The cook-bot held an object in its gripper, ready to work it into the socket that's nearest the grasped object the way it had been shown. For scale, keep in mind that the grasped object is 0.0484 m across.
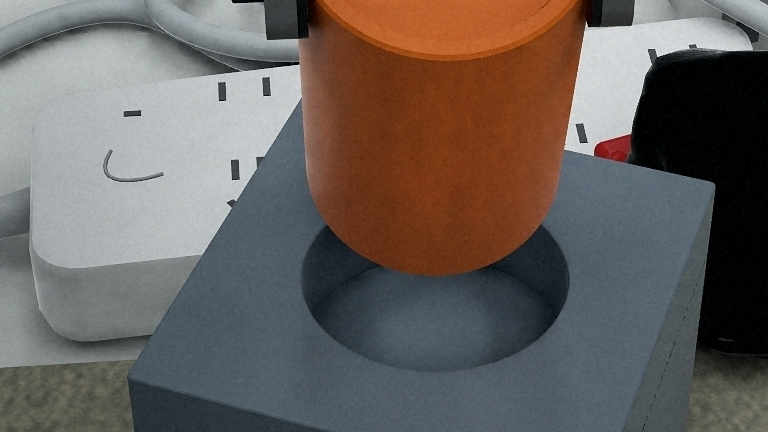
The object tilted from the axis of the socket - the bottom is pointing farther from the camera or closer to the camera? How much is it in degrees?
22 degrees farther
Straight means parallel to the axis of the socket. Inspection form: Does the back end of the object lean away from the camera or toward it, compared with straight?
The back end leans 22° toward the camera.
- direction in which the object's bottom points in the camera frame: [0.00, 0.44, 0.90]
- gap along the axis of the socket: 25.1 mm
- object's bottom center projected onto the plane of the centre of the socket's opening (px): (432, 258)
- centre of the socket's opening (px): (435, 274)
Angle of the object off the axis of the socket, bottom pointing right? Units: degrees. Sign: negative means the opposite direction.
-1
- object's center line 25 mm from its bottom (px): (436, 97)
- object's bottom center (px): (432, 161)
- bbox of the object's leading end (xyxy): [306, 52, 559, 277]
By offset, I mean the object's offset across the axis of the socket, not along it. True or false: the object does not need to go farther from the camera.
True
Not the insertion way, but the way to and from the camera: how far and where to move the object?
4.7 mm closer to the camera
